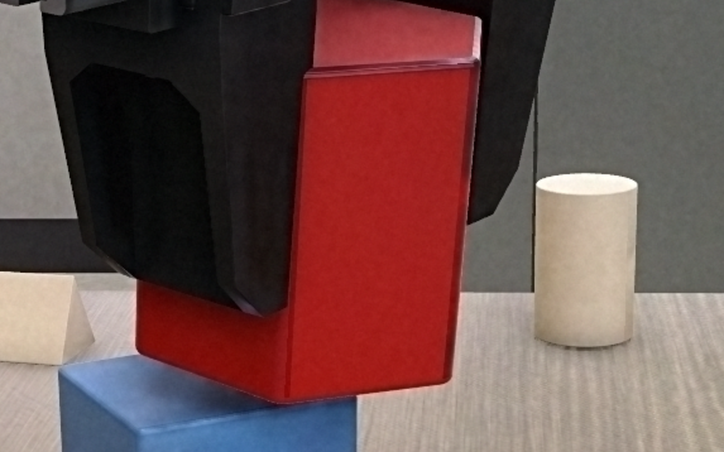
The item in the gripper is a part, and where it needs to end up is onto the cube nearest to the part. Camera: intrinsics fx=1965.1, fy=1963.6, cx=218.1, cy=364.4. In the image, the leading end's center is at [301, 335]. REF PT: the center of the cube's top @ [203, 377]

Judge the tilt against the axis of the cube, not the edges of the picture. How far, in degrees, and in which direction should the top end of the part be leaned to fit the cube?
4° to the left
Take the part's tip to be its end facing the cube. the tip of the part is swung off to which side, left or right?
left
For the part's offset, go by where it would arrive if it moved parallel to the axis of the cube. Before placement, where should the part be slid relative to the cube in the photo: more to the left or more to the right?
It should be slid more to the left.
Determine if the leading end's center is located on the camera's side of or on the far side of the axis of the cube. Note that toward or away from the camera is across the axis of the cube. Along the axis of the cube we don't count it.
camera's side
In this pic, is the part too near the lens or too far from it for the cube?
Too near
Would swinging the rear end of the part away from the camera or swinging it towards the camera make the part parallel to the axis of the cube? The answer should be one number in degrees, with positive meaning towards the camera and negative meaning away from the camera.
-6
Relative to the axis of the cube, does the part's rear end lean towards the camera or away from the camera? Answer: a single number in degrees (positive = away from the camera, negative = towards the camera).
-6
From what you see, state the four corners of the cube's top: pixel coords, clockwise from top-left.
[53, 365], [261, 332], [362, 389], [136, 429]
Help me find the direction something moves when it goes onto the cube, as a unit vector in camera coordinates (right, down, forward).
[0.03, 0.95, 0.30]
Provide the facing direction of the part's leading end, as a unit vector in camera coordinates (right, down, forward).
[-0.04, 0.92, 0.40]
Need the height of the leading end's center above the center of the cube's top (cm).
0.56 cm
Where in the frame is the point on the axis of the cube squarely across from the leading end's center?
[202, 336]
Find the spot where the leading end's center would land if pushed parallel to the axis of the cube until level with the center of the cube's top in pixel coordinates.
[301, 376]
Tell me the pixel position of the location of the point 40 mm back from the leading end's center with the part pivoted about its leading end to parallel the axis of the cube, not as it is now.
[294, 21]
